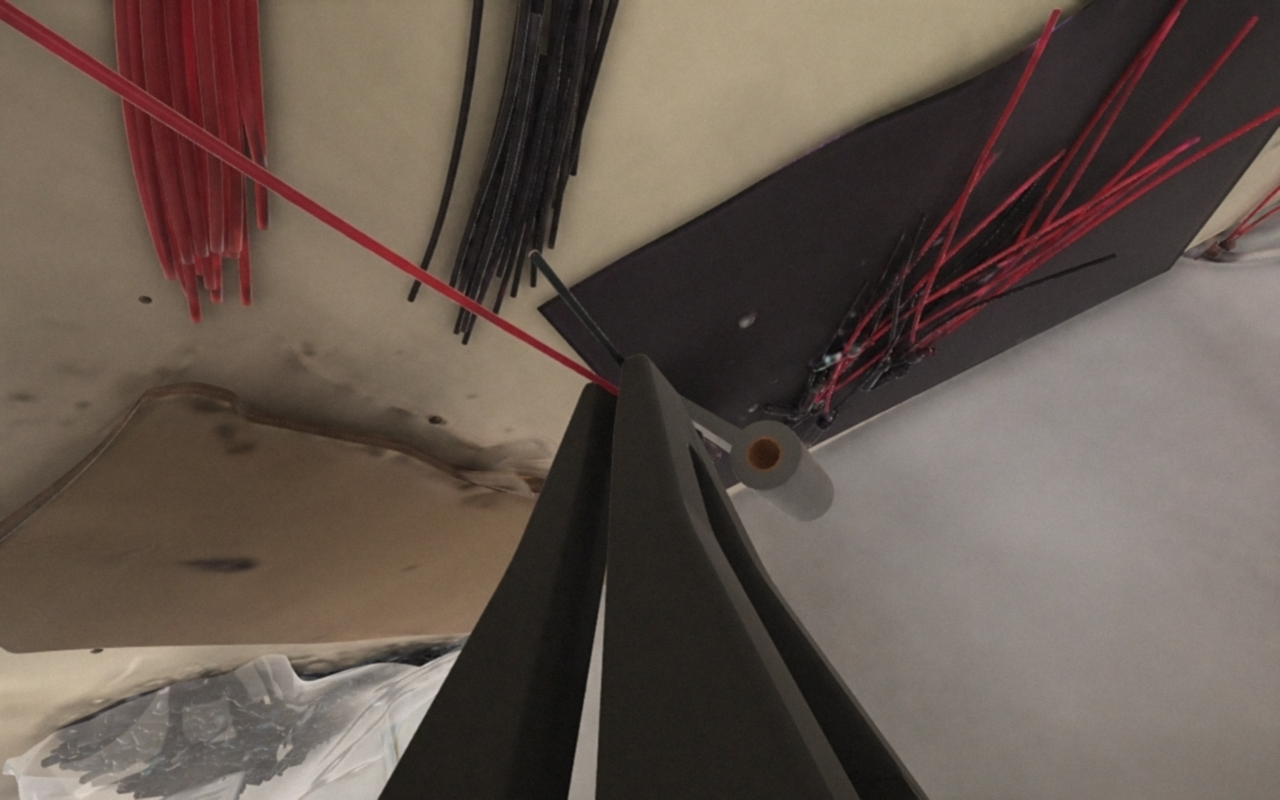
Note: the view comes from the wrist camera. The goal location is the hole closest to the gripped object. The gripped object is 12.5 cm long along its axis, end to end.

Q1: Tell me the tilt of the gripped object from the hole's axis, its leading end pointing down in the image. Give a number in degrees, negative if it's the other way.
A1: -1

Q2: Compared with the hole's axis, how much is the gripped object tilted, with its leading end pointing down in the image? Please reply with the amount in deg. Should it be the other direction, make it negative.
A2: -1
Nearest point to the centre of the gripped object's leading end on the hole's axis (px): (749, 439)

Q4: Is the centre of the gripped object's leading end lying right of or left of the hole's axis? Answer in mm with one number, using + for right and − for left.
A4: -8.0

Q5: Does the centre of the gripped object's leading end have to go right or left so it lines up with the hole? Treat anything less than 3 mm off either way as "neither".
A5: Right
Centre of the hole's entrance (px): (764, 454)

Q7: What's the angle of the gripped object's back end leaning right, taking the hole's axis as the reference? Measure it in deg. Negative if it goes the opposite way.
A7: -1
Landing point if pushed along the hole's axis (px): (731, 469)

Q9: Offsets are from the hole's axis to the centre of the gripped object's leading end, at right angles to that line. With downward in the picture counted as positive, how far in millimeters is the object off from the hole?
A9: +2.5 mm

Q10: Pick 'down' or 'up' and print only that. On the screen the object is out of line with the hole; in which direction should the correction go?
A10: up
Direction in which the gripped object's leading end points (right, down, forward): [0.49, 0.34, 0.80]
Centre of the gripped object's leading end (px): (714, 456)
